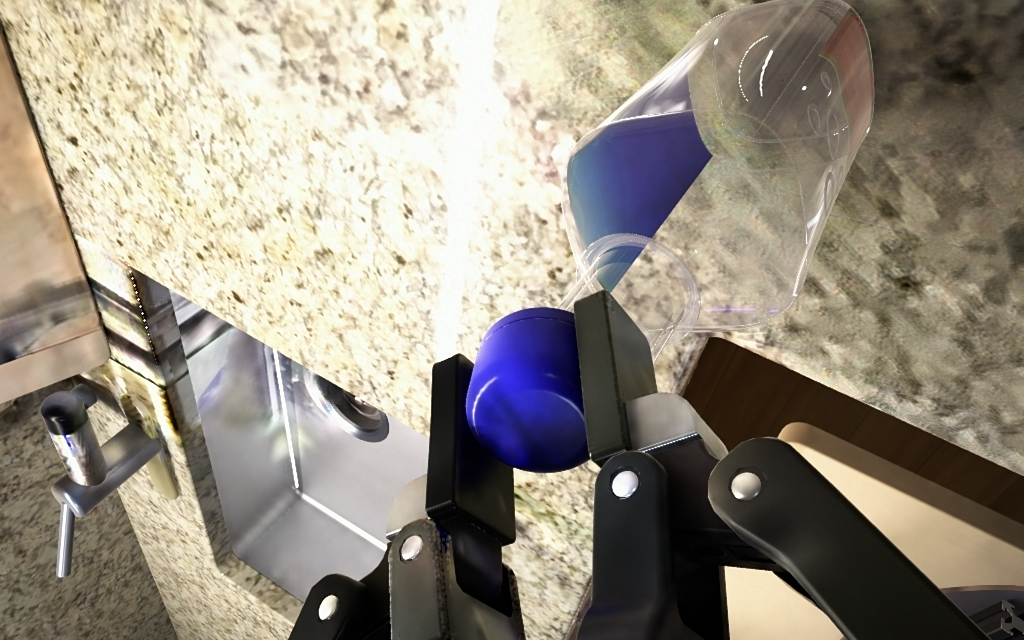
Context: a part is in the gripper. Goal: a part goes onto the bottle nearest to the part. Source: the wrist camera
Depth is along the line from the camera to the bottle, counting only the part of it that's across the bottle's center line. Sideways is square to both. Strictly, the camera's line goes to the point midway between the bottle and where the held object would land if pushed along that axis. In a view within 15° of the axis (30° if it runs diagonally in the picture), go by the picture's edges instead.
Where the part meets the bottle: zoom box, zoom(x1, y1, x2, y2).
zoom(430, 220, 700, 490)
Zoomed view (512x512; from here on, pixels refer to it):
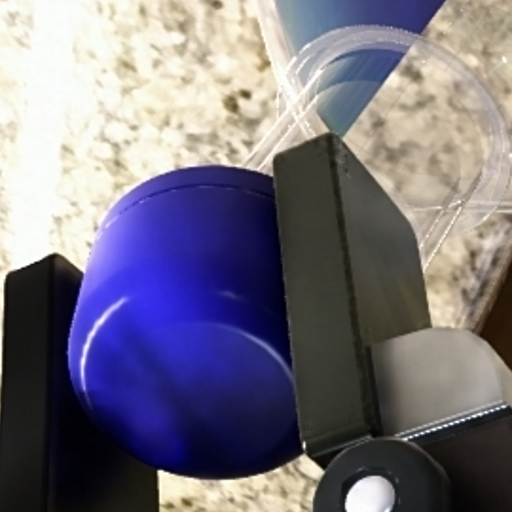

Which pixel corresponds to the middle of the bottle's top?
[324, 231]

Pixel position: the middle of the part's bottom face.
[222, 276]

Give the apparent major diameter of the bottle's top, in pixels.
212

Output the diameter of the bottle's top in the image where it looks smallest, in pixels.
149

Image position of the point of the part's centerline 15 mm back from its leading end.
[207, 361]

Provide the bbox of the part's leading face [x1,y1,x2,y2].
[90, 163, 356, 377]

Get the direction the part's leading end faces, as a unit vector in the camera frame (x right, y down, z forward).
[0.14, -0.55, 0.82]

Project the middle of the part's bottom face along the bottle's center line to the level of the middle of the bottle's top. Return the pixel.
[270, 213]

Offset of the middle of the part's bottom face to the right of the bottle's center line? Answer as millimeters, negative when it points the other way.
-6.4

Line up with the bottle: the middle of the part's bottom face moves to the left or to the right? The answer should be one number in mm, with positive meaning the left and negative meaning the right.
-6.4

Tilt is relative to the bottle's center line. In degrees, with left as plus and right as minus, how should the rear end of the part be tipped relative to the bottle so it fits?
+17°

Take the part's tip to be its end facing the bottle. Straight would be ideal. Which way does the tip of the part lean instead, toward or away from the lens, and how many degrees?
Away from the lens, 15°

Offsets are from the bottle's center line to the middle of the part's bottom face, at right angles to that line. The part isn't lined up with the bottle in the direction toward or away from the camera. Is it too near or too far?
Too far

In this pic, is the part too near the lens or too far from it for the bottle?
Too far
